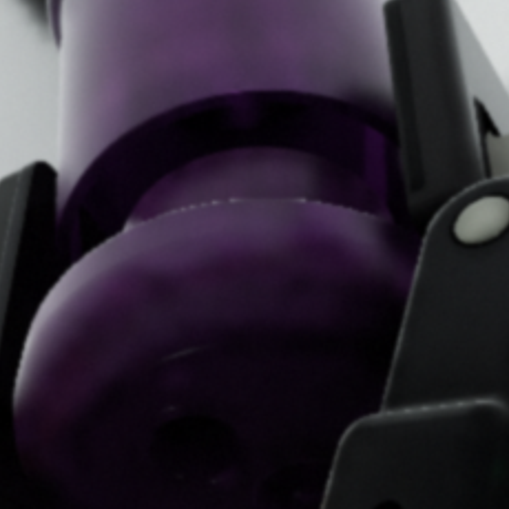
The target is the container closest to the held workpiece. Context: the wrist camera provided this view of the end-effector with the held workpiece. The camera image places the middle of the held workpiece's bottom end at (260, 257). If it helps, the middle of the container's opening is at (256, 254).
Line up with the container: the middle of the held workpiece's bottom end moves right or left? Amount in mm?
0.3 mm left

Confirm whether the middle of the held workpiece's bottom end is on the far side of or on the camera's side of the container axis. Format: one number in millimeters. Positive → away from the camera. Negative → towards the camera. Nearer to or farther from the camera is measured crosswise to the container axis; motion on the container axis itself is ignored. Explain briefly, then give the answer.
Leading end at (260, 257), container at (256, 254)
Gap along the axis ≈ 3.1 mm
Pushed straight in, it lands at (257, 238)
Its miss has a component of 16.2 px towards the camera
Scale that way ≈ 7.1 px/mm
Offset = 16.2 / 7.1 = 2.3 mm
=> -2.3
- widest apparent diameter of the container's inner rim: 370 px
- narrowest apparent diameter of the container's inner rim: 277 px
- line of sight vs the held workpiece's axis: 42 degrees
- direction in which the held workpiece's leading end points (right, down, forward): [-0.02, -0.65, 0.76]
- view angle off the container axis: 41 degrees
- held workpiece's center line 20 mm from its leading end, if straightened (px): (278, 397)
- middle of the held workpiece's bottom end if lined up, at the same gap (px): (258, 274)
